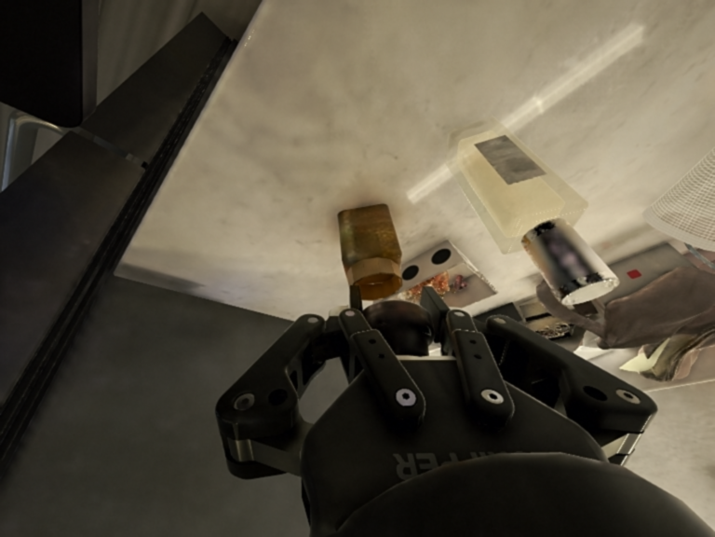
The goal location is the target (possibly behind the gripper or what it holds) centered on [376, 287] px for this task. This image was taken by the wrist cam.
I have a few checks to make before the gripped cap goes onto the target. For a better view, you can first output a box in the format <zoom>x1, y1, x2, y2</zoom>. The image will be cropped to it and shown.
<zoom>320, 240, 470, 390</zoom>
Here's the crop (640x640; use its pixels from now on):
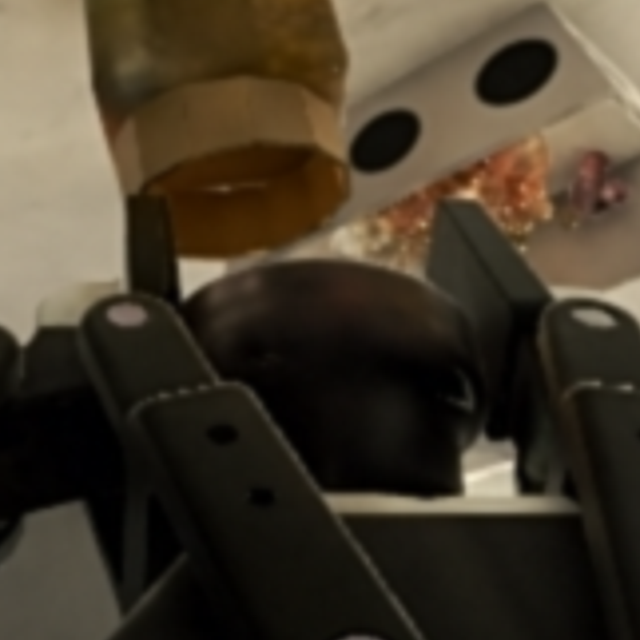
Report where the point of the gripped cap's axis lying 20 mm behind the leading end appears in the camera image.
[322, 464]
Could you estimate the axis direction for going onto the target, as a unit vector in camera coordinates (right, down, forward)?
[-0.14, -0.81, 0.57]
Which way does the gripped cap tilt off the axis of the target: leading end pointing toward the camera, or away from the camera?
away
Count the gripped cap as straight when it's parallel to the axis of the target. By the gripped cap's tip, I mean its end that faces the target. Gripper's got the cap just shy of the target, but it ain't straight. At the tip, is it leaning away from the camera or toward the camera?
Away
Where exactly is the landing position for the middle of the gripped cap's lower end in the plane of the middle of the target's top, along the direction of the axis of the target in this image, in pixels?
[275, 186]
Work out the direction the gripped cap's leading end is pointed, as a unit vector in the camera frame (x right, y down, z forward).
[0.04, -0.69, 0.72]
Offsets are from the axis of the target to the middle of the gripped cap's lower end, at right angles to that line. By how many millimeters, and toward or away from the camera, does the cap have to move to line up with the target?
3.6 mm away from the camera.
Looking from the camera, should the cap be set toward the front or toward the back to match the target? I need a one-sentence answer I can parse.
It should be set toward the back.
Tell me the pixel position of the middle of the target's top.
[240, 205]
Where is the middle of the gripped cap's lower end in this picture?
[313, 339]
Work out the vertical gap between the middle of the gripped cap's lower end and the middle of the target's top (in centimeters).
2.71 cm
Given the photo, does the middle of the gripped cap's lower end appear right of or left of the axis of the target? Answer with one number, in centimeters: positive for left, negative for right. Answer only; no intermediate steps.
-0.65
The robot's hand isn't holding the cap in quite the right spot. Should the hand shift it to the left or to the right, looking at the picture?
It should shift it to the left.
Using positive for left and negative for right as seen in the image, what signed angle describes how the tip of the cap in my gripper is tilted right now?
-8°
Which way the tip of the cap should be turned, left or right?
It should be turned to the left.
